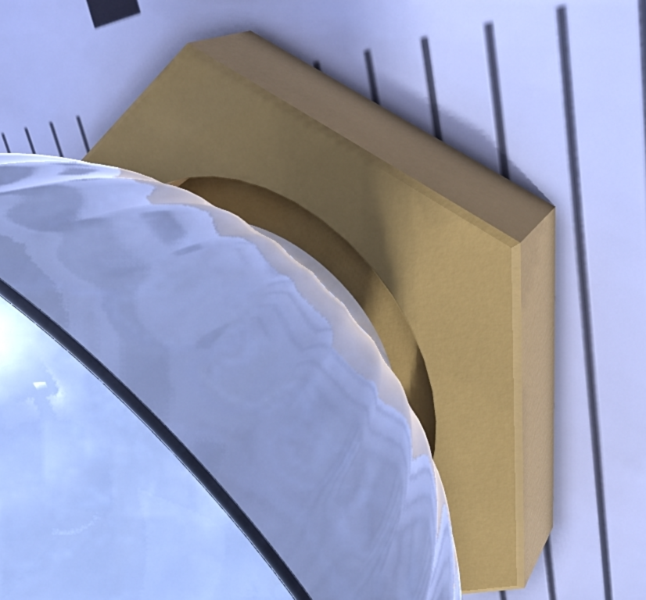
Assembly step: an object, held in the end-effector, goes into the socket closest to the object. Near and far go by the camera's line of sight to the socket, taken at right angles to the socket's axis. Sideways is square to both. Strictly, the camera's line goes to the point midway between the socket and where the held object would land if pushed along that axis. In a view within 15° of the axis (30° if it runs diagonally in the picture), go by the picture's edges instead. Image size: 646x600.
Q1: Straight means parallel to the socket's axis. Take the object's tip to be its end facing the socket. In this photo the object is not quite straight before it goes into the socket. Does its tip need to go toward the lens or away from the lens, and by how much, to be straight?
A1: Away from the lens, 6°

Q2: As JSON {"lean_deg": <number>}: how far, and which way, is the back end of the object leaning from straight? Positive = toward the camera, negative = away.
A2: {"lean_deg": -6}

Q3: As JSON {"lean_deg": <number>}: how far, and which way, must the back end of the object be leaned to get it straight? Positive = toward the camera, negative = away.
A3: {"lean_deg": 6}

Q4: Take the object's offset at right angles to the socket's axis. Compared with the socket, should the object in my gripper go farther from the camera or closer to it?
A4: It should go farther from the camera.

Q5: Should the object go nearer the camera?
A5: No

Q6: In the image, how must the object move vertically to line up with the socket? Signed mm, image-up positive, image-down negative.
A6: -1 mm

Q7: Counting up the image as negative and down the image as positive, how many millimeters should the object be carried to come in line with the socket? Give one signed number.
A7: +1 mm

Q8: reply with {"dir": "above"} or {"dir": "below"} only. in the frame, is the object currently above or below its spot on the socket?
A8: {"dir": "above"}

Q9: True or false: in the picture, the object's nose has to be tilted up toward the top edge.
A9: False

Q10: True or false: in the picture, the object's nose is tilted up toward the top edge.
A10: True
